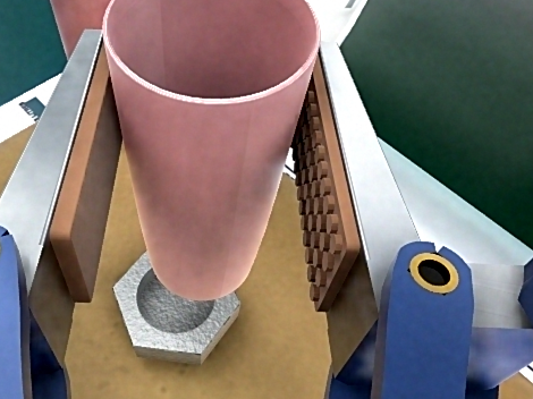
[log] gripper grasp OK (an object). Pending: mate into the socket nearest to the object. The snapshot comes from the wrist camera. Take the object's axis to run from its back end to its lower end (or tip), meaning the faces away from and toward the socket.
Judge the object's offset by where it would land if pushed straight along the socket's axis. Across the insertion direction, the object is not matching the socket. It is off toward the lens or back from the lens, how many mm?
Toward the lens, 10.3 mm.
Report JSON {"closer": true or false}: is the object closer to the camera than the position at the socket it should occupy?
{"closer": true}
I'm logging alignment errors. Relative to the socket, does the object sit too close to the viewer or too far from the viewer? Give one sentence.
It sits too close to the viewer.
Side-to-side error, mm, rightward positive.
11.1 mm
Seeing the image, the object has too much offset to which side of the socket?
The right
